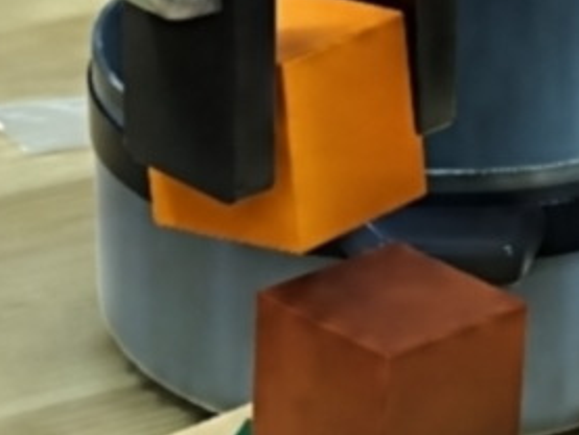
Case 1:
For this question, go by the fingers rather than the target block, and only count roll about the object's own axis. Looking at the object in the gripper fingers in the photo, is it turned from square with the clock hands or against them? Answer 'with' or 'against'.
against

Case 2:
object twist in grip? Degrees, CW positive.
-7°

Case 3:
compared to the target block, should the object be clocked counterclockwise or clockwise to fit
clockwise

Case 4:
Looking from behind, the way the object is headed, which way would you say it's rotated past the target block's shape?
Counterclockwise.

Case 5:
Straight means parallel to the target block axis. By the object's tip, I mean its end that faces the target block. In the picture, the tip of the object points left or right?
right

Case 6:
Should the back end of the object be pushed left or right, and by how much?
Right, 7°

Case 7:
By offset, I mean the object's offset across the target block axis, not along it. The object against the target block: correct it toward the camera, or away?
toward the camera

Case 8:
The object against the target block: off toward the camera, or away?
away

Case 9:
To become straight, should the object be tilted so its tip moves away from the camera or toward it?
It should be tilted so its tip moves away from the camera.

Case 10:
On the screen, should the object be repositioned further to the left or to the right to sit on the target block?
It should be repositioned further to the right.
